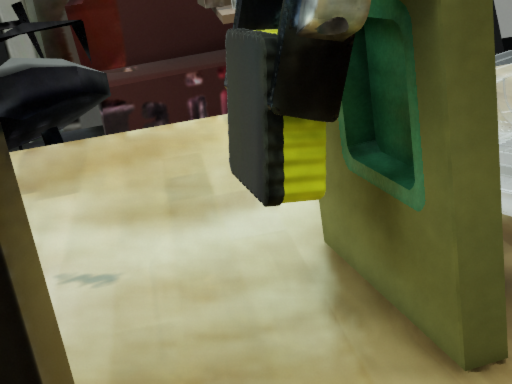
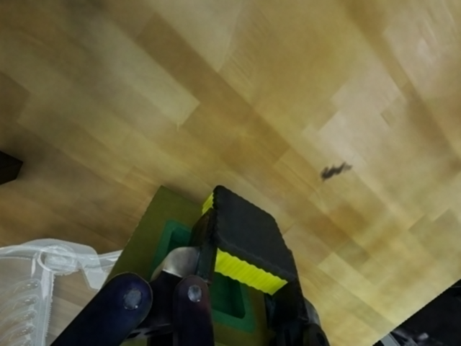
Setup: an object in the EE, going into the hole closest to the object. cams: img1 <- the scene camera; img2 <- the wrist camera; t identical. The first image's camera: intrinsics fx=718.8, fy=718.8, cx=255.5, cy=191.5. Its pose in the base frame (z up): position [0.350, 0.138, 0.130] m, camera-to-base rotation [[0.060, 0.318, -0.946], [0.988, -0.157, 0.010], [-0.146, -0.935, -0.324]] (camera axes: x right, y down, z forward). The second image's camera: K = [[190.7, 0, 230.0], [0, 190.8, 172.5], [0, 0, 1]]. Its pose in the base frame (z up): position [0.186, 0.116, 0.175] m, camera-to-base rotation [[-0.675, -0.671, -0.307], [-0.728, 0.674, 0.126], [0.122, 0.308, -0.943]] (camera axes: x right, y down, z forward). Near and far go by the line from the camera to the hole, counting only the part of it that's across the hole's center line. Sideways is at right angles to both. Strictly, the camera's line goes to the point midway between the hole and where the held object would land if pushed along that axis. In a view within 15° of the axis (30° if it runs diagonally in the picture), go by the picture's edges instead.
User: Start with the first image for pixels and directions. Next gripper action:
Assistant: Tilt the object's tail end 7.9 degrees toward the bottom of the picture, pivoting on its leading end. Shift the object 1.0 mm toward the bottom of the picture and 7.4 mm nearer to the camera. Then slide it straight in.
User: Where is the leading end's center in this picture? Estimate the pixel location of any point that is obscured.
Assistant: [300, 109]
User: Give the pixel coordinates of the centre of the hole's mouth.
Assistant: [371, 97]
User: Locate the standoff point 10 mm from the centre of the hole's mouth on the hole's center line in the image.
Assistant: [342, 103]
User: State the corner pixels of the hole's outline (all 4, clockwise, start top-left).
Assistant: [332, 13], [401, 20], [416, 194], [348, 155]
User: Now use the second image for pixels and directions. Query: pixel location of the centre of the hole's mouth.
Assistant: [205, 266]
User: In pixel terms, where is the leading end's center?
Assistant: [234, 244]
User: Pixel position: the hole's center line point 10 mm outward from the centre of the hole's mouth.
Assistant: [213, 254]
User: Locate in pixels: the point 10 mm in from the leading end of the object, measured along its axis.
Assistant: [244, 234]
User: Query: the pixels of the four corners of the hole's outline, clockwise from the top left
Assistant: [173, 224], [233, 253], [247, 321], [156, 288]
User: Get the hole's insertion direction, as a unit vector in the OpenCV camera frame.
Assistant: [-0.56, 0.80, 0.19]
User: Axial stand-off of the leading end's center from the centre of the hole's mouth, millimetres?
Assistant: 22.0 mm
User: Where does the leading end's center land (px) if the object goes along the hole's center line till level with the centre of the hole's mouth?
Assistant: [215, 269]
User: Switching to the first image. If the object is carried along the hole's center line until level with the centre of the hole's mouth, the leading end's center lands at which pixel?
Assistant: [362, 96]
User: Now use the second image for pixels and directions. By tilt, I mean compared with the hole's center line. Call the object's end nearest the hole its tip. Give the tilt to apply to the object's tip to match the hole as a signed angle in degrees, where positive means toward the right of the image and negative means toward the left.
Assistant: +4.7°
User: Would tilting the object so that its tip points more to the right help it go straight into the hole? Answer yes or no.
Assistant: yes
